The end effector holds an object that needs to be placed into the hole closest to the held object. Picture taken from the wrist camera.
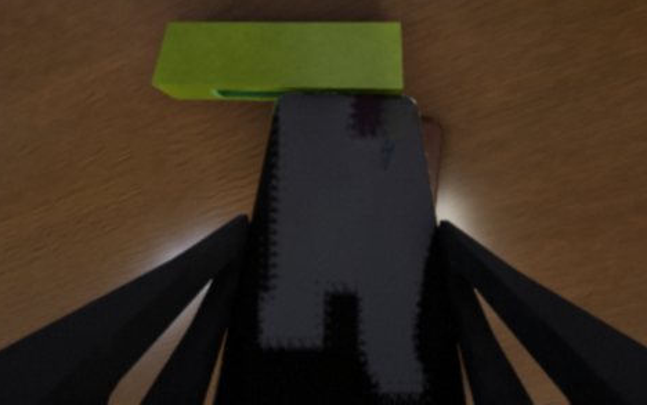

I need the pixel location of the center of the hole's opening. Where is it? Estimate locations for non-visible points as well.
(284, 94)

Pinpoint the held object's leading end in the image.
(346, 96)

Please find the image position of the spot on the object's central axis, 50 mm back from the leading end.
(344, 185)

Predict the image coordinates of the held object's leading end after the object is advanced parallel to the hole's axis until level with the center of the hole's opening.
(346, 94)

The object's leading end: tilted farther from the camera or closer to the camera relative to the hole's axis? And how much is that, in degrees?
Farther, 15.6°

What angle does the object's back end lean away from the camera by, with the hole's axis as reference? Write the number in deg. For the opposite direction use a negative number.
-15.6

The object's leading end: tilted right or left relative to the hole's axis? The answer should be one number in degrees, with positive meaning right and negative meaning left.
1.5

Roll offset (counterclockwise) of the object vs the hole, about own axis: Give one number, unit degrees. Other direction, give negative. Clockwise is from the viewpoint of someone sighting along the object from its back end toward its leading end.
-1.6

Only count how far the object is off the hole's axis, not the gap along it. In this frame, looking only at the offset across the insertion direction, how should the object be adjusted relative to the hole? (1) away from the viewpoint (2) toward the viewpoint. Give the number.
1

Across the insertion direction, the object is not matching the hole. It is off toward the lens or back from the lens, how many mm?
Toward the lens, 7.8 mm.

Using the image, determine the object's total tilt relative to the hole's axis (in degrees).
15.7°
